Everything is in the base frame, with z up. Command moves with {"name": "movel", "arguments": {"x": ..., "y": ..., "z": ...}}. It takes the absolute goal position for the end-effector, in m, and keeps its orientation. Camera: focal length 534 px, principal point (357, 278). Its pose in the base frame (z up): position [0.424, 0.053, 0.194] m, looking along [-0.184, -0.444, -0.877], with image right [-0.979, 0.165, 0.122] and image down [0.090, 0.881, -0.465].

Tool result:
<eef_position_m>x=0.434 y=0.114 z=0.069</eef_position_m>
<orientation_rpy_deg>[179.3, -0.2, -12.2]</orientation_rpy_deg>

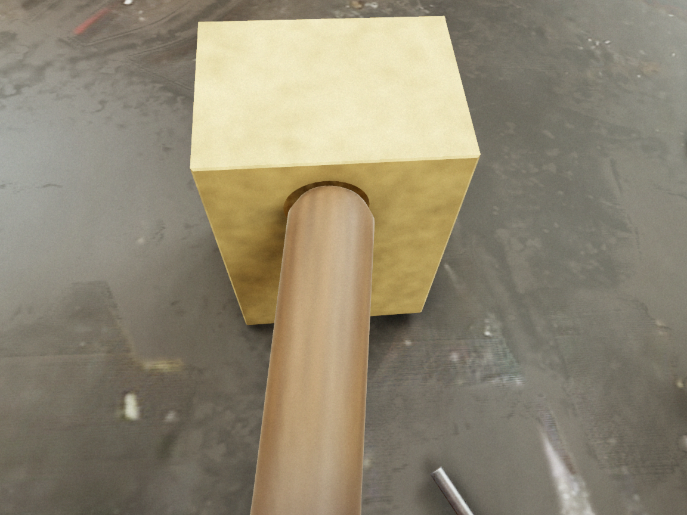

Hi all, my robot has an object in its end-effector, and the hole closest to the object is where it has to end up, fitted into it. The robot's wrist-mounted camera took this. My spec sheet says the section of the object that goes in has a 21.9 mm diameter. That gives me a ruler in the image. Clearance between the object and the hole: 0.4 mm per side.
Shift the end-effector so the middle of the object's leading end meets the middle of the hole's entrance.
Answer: {"name": "movel", "arguments": {"x": 0.435, "y": 0.112, "z": 0.065}}

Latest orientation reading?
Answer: [179.3, -0.2, -12.2]

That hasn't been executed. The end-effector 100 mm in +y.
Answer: {"name": "movel", "arguments": {"x": 0.434, "y": 0.214, "z": 0.069}}
